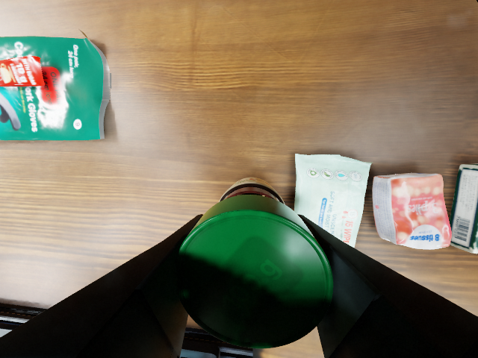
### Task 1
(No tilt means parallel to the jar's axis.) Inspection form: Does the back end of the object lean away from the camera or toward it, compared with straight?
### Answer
The back end leans 4° away from the camera.
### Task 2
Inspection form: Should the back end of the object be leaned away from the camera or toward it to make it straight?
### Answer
The back end should be leaned 4° toward the camera.
